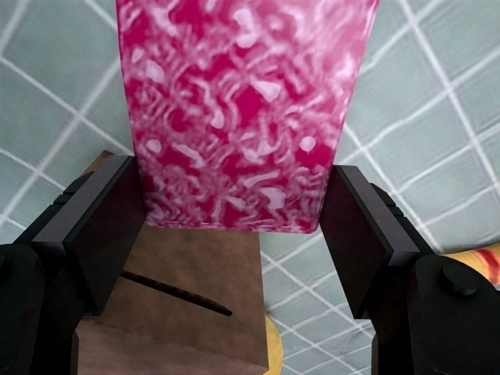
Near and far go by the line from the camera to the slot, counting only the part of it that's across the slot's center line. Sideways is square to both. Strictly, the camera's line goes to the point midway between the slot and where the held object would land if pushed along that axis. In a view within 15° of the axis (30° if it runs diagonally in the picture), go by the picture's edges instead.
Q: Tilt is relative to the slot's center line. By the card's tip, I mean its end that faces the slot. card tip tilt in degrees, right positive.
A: 26
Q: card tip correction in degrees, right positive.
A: -26
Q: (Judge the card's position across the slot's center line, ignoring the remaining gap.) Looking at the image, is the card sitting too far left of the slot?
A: No
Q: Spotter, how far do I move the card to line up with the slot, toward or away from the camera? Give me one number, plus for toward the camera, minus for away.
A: +2.8 mm
